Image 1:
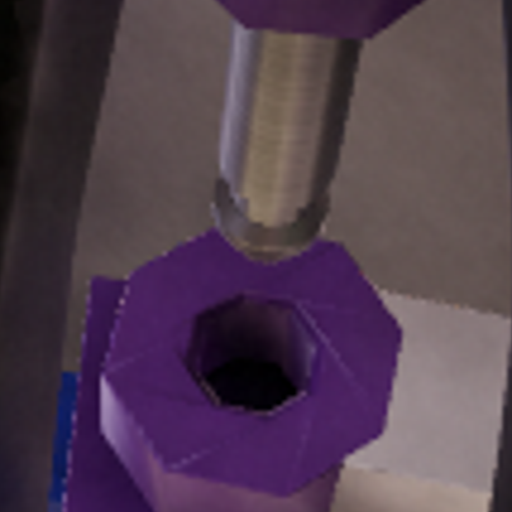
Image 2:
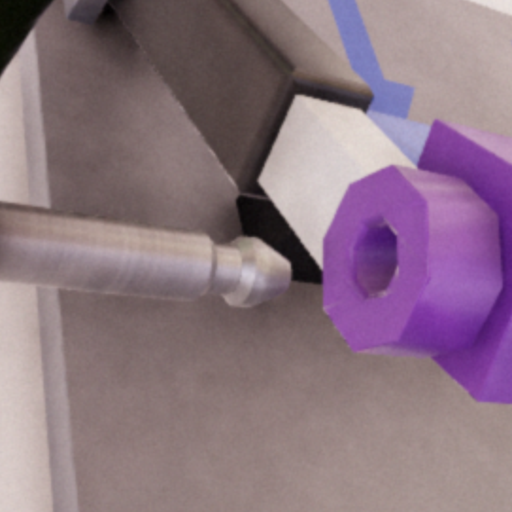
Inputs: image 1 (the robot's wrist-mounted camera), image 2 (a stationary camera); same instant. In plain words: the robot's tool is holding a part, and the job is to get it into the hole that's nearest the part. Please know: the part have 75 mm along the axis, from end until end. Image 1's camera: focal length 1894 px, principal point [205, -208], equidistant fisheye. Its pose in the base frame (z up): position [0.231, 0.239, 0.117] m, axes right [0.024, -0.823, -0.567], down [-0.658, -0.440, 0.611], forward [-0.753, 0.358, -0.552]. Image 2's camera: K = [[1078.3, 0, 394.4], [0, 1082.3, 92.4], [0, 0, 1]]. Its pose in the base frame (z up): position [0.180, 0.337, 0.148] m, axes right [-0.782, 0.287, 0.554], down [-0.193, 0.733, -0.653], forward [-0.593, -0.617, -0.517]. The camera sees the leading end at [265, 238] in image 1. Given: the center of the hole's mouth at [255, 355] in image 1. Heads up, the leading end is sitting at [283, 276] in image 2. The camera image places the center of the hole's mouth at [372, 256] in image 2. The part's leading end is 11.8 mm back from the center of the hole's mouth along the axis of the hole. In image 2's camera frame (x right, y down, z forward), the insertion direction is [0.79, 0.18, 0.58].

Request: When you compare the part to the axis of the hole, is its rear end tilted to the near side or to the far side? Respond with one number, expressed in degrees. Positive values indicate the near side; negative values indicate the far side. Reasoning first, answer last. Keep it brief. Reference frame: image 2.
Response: Leading end at [283, 276]
30 mm back along its center line: [36, 246]
If it were straight, that would be at [35, 252]
The difference has a component of 0.4 px to the far side
At about 3.31 px/mm, that's 0.4 / 3.31 = 0.1 mm
Its rear end leans asin(0.1 / 30) = 0° that way
Answer: 0
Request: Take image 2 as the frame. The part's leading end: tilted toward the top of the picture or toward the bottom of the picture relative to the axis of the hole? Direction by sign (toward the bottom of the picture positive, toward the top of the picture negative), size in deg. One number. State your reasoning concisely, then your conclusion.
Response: Leading end at [283, 276]
30 mm back along its center line: [36, 246]
If it were straight, that would be at [35, 252]
The difference has a component of 6.6 px toward the top of the picture
At about 9.92 px/mm, that's 6.6 / 9.92 = 0.7 mm
Its rear end leans asin(0.7 / 30) = 1° that way, so its leading end points toward the bottom of the picture
Answer: 1
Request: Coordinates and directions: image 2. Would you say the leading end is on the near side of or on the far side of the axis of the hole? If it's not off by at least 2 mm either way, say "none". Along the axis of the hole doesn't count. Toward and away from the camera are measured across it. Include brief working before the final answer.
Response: Image 2: leading end at [283, 276], hole at [372, 256]
Image 1: leading end at [265, 238], hole at [255, 355]
Let g be the gap along the axis, d the offset away from image 2's camera, and s the offset downward in image 2
s ≈ 3.5 mm
In image 2 it looks 10.2 mm out along the axis: 0.81 g + 0.59 d - 0.01 s = 10.2
In image 1 it looks -0.4 mm across the axis (right is positive): 0.9 d - 0.43 s = -0.4
Solving: g = 11.7 mm, d = 1.2 mm
Answer: none
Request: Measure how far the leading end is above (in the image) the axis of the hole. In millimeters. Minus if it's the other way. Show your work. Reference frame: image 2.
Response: Leading end at [283, 276], hole at [372, 256]
Gap along the axis ≈ 11.8 mm
Pushed straight in, it lands at [364, 284]
Its miss has a component of 28.3 px toward the bottom of the picture
Scale that way ≈ 8.12 px/mm
Offset = 28.3 / 8.12 = 3.5 mm
Answer: -3.5
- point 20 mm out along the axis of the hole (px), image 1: [272, 228]
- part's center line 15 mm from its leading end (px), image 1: [282, 132]
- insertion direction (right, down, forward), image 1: [-0.03, 0.67, 0.74]
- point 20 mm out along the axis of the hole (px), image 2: [232, 240]
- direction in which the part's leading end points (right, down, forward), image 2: [0.79, 0.20, 0.58]
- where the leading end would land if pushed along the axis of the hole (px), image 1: [256, 311]
